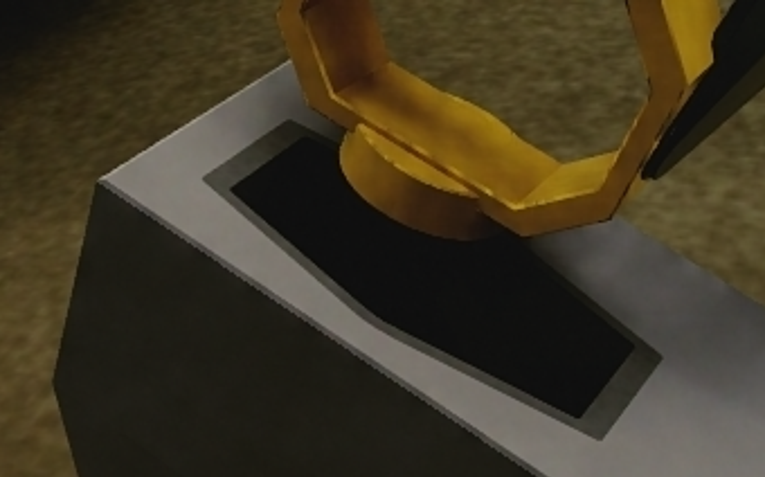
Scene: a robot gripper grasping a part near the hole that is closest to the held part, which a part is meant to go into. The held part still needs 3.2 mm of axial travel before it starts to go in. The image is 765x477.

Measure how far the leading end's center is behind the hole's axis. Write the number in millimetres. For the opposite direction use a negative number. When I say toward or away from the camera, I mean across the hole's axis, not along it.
12

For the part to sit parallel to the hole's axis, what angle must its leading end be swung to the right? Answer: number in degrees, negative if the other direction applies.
0

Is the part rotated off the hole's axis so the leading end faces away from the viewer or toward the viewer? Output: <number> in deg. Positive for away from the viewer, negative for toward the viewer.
-4

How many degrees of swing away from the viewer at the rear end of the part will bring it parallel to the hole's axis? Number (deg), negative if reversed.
-4

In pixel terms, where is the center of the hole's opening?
(432, 268)

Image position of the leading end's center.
(426, 183)

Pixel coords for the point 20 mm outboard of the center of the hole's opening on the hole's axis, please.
(493, 138)

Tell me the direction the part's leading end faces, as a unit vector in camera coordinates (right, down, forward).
[-0.29, 0.69, 0.67]

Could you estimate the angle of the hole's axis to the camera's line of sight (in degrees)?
54°
